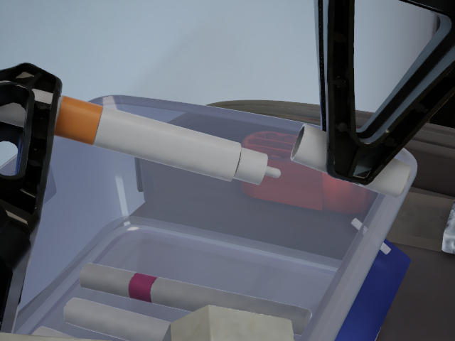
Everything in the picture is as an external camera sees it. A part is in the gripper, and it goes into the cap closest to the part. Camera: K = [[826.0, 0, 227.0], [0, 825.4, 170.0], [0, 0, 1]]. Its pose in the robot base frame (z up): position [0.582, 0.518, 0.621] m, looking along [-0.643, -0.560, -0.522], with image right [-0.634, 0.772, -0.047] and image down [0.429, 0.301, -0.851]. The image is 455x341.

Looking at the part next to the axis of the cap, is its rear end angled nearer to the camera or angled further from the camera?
nearer
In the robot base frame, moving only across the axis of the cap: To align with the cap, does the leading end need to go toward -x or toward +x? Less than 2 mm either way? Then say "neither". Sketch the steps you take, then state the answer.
Move toward the bottom of the picture ≈ -11.8 mm, along [0.60, -0.01, -0.80]
Move further from the camera ≈ 1.4 mm, along [-0.63, -0.62, -0.46]
x: -11.8 × 0.6 + 1.4 × -0.63 = -8.0 mm
Final answer: -x
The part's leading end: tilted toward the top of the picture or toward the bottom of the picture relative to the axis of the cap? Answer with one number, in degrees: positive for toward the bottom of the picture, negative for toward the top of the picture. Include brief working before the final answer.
Leading end at x=280, y=174
50 mm back along its center line: x=130, y=134
If it were straight, that would be at x=134, y=120
The difference has a component of 14.4 px toward the bottom of the picture
At about 3.17 px/mm, that's 14.4 / 3.17 = 4.5 mm
Its rear end leans asin(4.5 / 50) = 5° that way, so its leading end points toward the top of the picture
Final answer: -5
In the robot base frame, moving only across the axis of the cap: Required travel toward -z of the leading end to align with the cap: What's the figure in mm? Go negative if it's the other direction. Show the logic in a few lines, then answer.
Move toward the bottom of the picture ≈ -11.8 mm, along [0.60, -0.01, -0.80]
Move further from the camera ≈ 1.4 mm, along [-0.63, -0.62, -0.46]
z: -11.8 × -0.8 + 1.4 × -0.46 = 8.8 mm
Final answer: -8.8
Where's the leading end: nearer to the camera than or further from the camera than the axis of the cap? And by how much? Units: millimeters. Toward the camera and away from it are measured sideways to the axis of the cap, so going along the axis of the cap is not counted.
Unclear from this view: somewhere between 8.0 mm nearer and 2.0 mm further. A closer look or another angle would help.
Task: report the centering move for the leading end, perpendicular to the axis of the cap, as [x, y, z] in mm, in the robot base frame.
[-7.9, -0.8, 8.8]
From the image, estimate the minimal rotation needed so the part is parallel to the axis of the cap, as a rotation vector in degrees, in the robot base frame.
[0, -3, -7]
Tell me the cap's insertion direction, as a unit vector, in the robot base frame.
[-0.49, 0.78, -0.38]
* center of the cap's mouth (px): x=298, y=142
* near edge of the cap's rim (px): x=300, y=142
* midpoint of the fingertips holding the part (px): x=38, y=92
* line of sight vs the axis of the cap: 82°
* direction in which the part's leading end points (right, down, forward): [0.95, 0.25, 0.18]
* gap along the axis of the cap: 1.8 mm
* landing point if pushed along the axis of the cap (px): x=285, y=176
